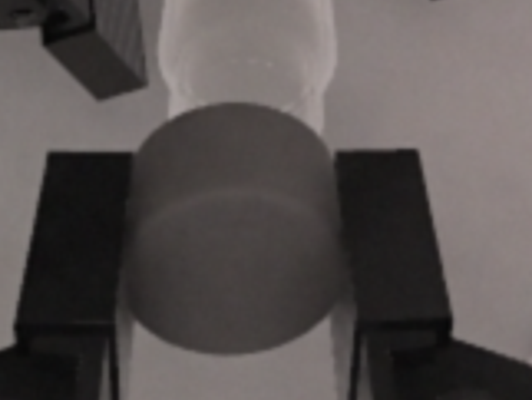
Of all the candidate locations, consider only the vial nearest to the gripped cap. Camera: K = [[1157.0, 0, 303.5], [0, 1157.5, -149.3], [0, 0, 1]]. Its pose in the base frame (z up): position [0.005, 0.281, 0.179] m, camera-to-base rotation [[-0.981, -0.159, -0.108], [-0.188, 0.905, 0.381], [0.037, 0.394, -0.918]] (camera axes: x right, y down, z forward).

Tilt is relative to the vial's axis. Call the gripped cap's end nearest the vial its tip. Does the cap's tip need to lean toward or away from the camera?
It needs to lean away from the camera.

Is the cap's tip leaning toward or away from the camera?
It's leaning toward the camera.

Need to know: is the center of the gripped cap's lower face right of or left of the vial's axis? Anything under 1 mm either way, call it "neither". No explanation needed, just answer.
Left

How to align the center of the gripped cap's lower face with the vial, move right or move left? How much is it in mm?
1 mm right

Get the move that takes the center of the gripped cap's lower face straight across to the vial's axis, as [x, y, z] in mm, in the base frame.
[-1.3, -0.4, 0.0]

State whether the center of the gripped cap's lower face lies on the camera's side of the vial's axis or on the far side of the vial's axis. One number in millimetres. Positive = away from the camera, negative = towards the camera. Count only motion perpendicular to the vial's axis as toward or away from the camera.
0

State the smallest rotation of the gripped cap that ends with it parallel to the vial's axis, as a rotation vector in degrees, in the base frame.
[3, 2, 0]

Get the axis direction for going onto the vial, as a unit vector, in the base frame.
[0.00, 0.00, -1.00]
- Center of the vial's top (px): (246, 126)
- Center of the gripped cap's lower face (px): (232, 181)
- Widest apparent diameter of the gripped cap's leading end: 210 px
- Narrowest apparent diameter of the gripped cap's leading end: 158 px
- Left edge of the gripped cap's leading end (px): (125, 182)
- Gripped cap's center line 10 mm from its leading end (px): (232, 260)
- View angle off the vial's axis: 37°
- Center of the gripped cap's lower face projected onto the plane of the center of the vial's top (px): (233, 128)
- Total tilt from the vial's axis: 4°
